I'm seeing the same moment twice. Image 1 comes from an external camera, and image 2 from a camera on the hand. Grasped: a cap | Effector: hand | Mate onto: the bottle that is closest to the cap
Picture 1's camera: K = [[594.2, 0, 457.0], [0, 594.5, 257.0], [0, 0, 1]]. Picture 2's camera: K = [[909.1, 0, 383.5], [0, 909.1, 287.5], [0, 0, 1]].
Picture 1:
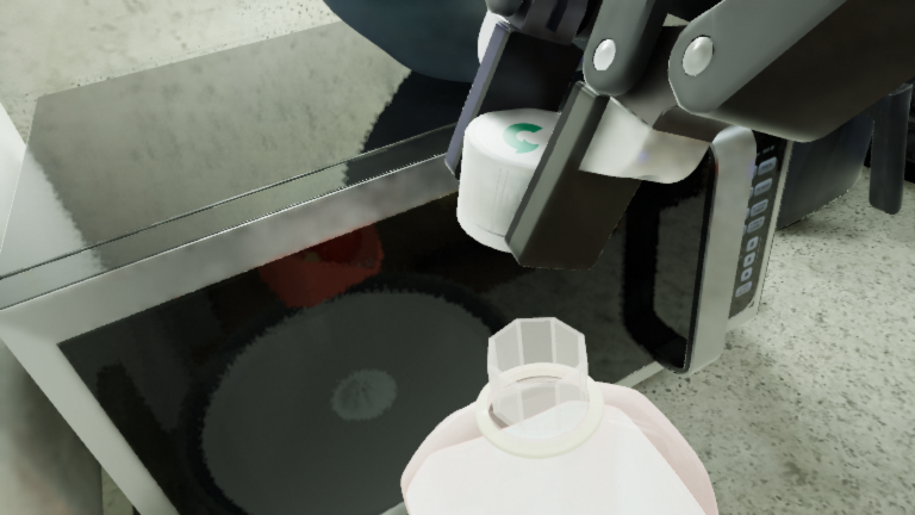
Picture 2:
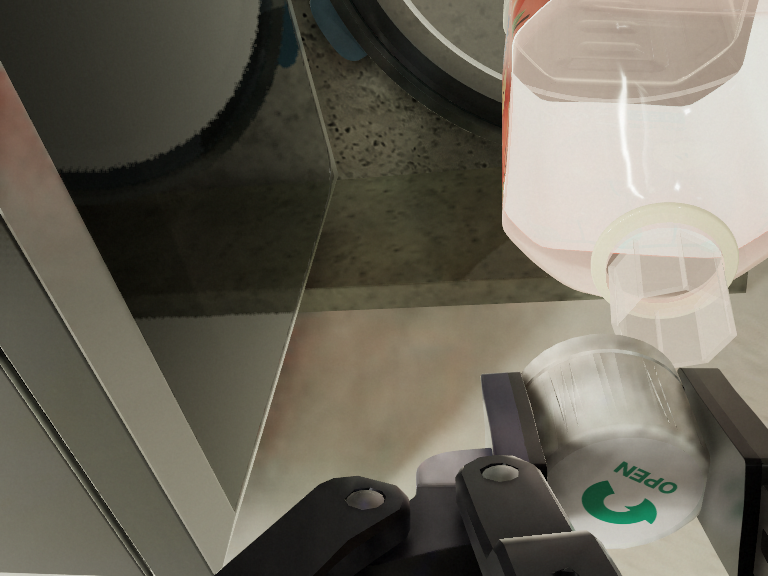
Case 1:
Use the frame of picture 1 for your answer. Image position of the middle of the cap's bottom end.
[522, 218]
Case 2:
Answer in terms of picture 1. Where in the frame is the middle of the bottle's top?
[536, 350]
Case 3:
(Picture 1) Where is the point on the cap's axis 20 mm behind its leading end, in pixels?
[532, 145]
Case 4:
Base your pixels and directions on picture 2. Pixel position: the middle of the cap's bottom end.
[593, 398]
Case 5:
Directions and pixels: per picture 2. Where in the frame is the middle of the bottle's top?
[674, 329]
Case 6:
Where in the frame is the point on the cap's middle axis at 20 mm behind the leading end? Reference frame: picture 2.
[613, 479]
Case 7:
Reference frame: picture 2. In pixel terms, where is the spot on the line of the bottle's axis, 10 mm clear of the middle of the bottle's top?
[678, 365]
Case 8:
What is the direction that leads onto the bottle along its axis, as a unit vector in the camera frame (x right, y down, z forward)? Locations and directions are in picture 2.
[0.14, -0.68, 0.72]
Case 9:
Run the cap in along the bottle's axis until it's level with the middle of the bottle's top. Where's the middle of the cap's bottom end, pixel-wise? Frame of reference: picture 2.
[590, 301]
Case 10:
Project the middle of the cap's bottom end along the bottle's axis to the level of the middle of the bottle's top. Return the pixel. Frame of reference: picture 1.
[528, 300]
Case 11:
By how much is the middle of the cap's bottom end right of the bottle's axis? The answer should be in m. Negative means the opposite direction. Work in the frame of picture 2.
-0.016
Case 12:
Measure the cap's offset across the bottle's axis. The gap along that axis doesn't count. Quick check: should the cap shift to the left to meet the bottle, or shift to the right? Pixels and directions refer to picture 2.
It should shift to the right.
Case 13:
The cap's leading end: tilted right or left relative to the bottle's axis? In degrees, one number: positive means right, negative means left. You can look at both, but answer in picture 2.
-8.3
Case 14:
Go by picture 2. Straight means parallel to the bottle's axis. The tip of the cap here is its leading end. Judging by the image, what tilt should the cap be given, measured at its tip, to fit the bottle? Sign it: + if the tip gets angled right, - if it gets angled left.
8.3°
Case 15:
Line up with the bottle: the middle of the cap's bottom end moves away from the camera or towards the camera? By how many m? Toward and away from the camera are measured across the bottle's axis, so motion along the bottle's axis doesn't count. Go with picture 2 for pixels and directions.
Away, 0.010 m
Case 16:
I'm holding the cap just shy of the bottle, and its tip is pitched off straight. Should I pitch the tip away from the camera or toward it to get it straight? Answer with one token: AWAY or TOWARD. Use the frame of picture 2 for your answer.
TOWARD
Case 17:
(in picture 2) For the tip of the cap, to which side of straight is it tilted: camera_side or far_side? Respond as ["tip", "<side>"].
["tip", "far_side"]
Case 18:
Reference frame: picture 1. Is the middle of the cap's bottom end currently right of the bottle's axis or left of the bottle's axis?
Left
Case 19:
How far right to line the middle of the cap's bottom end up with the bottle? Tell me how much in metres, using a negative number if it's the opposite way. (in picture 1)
0.001
